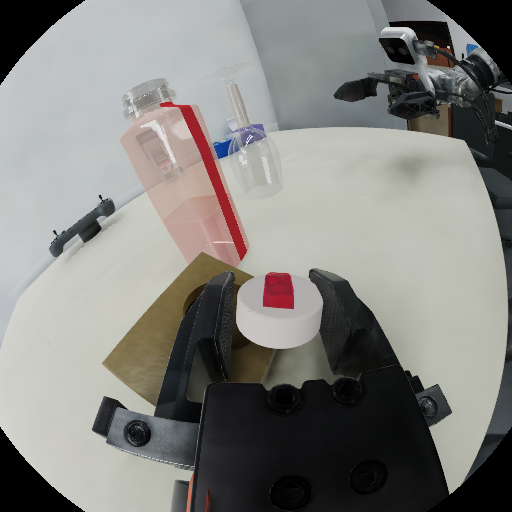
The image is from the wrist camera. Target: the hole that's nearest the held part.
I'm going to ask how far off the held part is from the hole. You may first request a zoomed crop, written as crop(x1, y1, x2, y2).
crop(120, 210, 380, 470)
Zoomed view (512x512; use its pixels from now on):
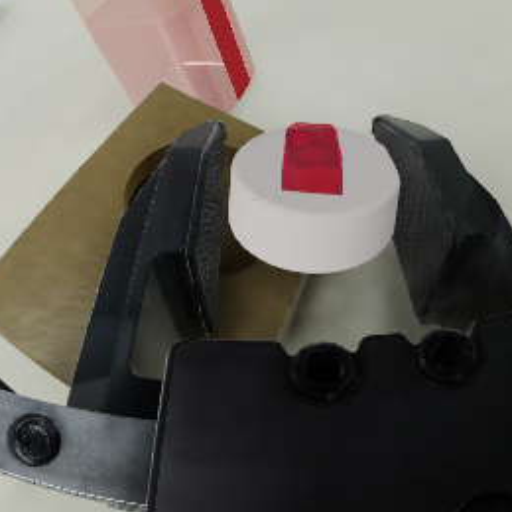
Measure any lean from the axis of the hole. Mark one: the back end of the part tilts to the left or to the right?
left
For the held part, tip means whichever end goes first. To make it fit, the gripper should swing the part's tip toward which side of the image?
Left
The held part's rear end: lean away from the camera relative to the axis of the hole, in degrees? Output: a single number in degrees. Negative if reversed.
+16.1
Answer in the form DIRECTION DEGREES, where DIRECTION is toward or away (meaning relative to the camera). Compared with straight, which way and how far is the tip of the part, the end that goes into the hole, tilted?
toward 16.1
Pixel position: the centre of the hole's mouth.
[204, 202]
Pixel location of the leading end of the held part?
[313, 212]
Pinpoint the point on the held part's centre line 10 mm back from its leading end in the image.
[315, 178]
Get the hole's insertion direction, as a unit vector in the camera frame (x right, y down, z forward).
[-0.21, 0.71, 0.67]
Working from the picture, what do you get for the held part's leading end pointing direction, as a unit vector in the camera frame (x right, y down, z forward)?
[0.00, 0.92, 0.39]
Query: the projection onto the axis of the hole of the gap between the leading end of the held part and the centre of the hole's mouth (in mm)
10.0
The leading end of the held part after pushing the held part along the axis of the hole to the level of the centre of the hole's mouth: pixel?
[301, 231]
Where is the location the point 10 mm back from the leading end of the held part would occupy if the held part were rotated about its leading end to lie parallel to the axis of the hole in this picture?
[326, 189]
